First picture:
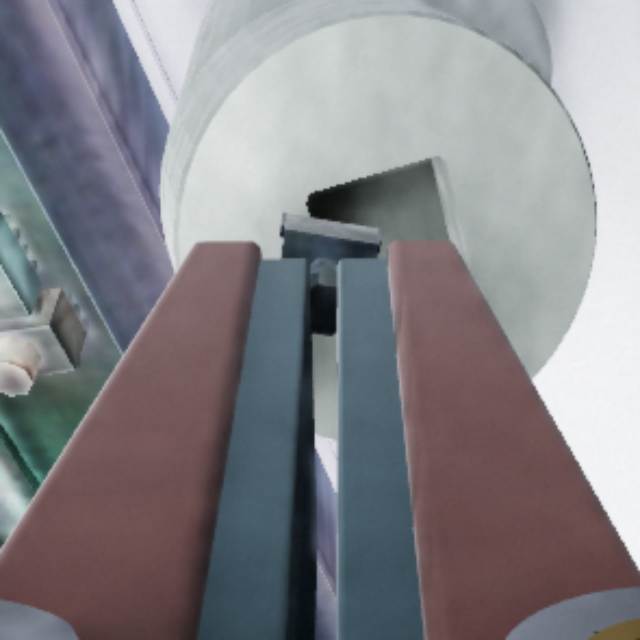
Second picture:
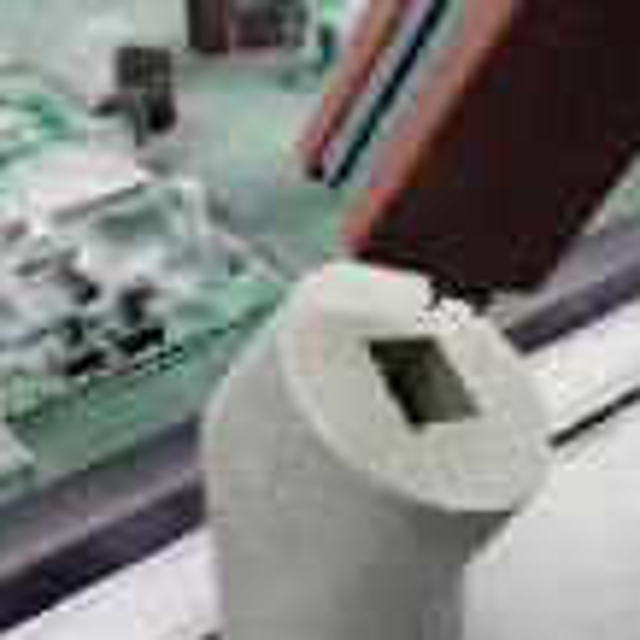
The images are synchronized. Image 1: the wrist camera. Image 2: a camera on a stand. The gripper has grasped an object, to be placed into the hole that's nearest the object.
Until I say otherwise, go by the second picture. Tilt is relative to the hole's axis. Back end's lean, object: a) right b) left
b

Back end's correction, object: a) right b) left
a

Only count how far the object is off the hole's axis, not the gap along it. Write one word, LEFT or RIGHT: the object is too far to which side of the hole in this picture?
LEFT

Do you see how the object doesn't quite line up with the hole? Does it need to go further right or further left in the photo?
It needs to go further right.

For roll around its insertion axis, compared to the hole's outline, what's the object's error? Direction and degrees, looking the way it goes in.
Clockwise 23°

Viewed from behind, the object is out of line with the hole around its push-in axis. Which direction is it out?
Clockwise

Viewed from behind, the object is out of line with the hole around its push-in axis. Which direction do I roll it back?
Counterclockwise

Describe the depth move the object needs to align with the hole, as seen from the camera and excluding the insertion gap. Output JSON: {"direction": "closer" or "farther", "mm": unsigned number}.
{"direction": "closer", "mm": 4.3}
